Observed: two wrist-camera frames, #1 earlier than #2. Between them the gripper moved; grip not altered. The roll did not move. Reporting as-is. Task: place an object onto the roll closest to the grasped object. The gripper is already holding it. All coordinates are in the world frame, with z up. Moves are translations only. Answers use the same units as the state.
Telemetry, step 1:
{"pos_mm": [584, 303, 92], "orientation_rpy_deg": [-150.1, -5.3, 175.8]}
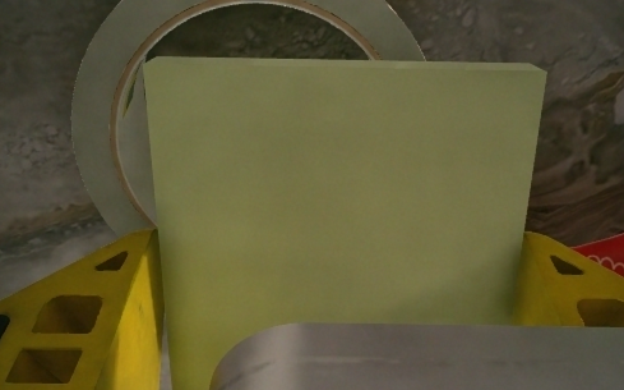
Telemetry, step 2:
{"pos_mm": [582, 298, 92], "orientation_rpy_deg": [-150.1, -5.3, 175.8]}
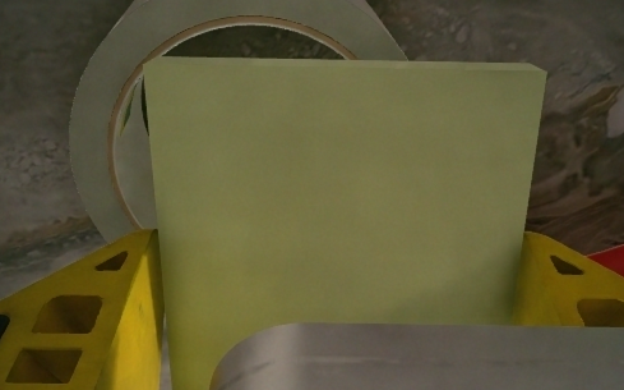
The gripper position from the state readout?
[582, 298, 92]

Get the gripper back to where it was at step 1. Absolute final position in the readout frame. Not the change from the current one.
[584, 303, 92]

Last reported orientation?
[-150.1, -5.3, 175.8]

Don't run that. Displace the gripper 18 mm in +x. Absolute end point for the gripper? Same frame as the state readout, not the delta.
[600, 298, 92]
